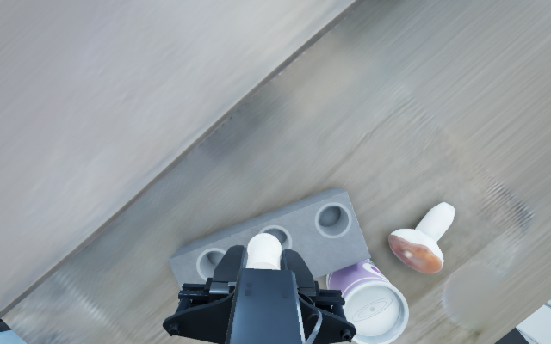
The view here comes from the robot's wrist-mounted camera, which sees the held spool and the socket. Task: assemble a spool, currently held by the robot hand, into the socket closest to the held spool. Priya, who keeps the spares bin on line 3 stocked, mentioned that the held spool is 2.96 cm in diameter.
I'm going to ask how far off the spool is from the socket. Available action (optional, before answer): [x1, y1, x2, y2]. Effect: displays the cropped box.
[220, 190, 320, 290]
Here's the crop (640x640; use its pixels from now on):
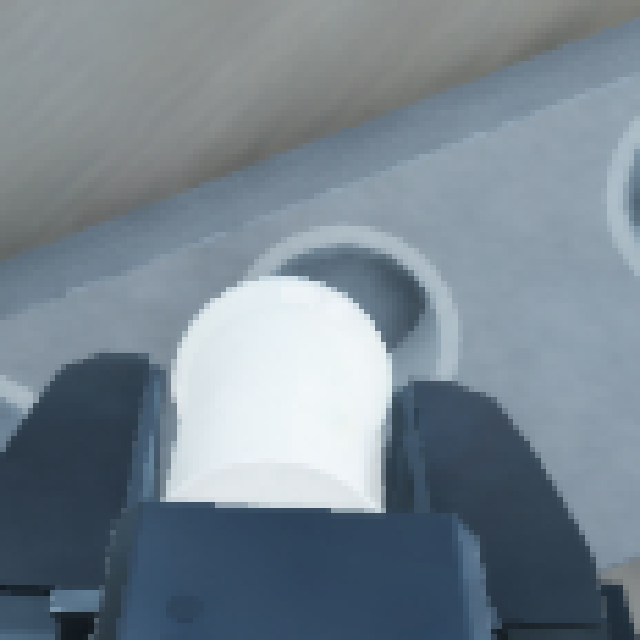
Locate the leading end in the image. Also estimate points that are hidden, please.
(282, 379)
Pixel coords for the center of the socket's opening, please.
(342, 340)
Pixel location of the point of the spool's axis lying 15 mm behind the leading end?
(278, 433)
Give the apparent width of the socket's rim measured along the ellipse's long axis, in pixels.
197 px
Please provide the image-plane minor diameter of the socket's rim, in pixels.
190 px
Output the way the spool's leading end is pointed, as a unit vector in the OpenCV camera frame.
[-0.01, -0.15, 0.99]
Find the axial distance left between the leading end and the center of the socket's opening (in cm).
3.00 cm
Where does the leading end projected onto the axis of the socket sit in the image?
(343, 421)
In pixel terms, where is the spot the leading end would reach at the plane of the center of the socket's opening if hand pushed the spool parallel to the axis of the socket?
(288, 303)
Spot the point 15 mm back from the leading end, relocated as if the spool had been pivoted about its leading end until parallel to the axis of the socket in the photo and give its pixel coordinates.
(278, 425)
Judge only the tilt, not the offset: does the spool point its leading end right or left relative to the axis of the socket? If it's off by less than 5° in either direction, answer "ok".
ok
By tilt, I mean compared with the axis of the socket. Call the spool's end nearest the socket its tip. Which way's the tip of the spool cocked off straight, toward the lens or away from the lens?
Toward
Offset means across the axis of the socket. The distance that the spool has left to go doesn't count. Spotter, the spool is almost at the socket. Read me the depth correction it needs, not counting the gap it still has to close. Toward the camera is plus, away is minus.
-5.7 mm
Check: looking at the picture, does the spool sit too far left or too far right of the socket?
Too far left
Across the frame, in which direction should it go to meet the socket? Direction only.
right
